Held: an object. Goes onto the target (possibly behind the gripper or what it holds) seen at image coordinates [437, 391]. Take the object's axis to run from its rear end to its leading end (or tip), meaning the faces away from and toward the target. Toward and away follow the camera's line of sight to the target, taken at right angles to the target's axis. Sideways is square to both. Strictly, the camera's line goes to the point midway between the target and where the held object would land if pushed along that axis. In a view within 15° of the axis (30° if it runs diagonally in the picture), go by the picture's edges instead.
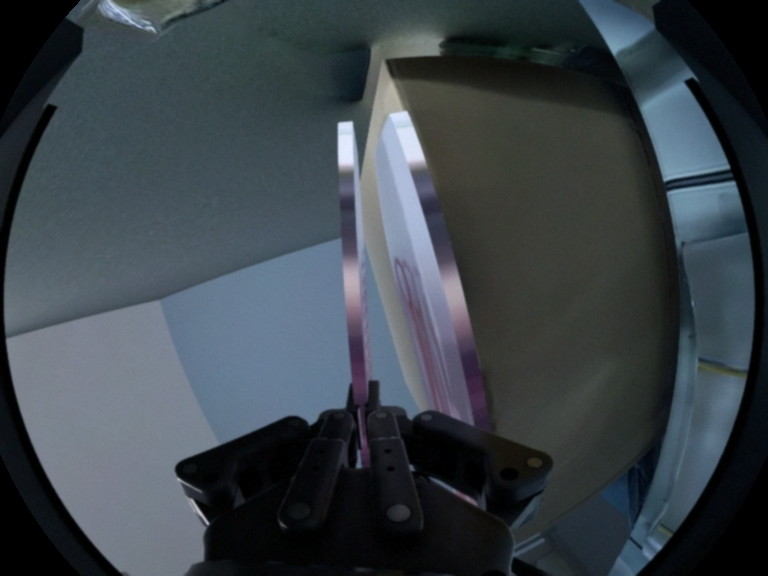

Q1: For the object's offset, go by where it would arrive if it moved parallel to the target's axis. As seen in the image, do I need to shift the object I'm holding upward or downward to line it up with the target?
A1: downward

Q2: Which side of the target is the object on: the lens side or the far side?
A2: the far side

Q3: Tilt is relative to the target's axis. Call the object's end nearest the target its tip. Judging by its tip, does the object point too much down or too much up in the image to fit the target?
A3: down

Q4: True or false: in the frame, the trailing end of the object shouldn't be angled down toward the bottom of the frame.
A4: False

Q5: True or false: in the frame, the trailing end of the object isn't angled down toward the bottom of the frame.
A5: True
